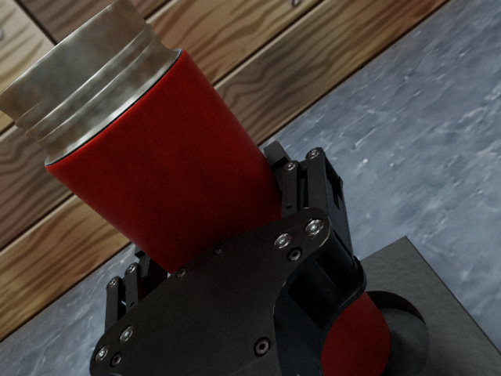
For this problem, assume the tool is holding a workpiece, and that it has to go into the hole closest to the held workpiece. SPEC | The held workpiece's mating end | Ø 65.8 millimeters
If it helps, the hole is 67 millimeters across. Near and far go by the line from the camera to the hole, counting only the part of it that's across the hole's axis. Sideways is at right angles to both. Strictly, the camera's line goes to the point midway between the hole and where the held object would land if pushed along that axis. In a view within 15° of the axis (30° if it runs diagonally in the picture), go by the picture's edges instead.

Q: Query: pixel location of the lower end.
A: (339, 344)
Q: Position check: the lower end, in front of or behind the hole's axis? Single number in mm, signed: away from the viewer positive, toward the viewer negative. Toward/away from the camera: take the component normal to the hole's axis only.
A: 8.6
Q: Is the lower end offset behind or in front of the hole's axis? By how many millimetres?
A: 8.6 mm behind
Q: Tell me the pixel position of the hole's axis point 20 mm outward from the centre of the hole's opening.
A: (357, 322)
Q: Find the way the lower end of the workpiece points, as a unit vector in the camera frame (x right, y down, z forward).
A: [0.55, 0.67, 0.49]
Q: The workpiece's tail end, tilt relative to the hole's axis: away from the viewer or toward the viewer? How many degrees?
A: 0°
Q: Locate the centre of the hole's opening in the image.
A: (370, 338)
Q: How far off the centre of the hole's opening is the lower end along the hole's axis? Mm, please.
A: 3.0 mm
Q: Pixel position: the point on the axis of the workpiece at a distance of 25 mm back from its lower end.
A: (321, 325)
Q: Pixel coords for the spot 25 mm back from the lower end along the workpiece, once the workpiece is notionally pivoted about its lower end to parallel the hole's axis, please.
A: (322, 324)
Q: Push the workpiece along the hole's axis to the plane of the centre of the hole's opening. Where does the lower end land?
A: (341, 346)
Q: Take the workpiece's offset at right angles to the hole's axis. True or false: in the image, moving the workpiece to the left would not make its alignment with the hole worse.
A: False
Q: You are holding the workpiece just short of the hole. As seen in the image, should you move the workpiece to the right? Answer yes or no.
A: Yes
